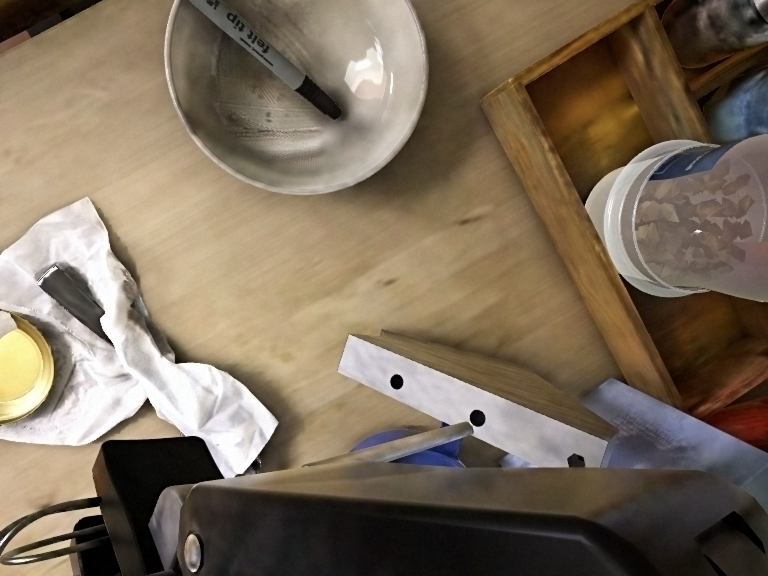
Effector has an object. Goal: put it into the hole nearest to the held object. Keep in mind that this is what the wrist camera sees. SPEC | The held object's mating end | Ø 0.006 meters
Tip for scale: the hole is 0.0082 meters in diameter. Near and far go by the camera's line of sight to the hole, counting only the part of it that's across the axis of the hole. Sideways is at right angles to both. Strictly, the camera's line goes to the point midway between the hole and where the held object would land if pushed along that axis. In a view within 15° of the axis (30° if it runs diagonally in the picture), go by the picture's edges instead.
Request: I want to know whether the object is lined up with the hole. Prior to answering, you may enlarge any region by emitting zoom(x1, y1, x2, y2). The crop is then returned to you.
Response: zoom(420, 390, 520, 490)
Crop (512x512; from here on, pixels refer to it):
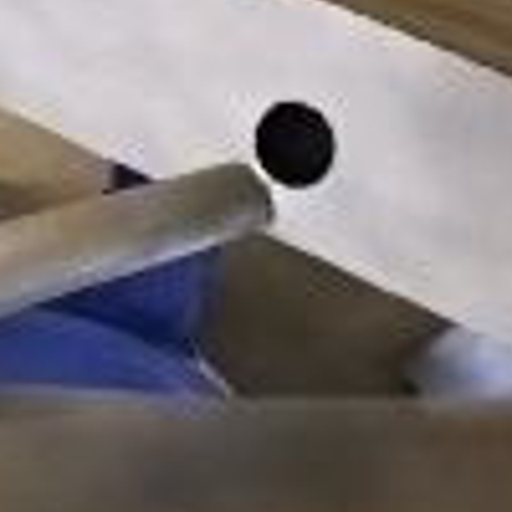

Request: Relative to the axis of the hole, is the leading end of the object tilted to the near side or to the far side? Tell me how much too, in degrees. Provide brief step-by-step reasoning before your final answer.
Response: If it were straight, the object would be seen about 22° from end-on
It's seen about 28° from end-on
Its back end leans 28 - 22 = 6° to the far side, so its leading end points to the near side
Answer: near side, 6°

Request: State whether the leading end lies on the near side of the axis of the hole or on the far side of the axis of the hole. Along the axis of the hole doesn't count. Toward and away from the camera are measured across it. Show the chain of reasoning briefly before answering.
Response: Leading end at (264, 190), hole at (294, 144)
Gap along the axis ≈ 29.3 mm
Pushed straight in, it lands at (375, 157)
Its miss has a component of 73.0 px to the near side
Scale that way ≈ 9.99 px/mm
Offset = 73.0 / 9.99 = 7.3 mm
Answer: near side

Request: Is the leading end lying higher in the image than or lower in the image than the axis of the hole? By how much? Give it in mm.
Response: lower, 3.1 mm
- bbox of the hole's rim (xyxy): [254, 101, 335, 188]
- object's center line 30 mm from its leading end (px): (84, 243)
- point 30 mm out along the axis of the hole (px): (173, 176)
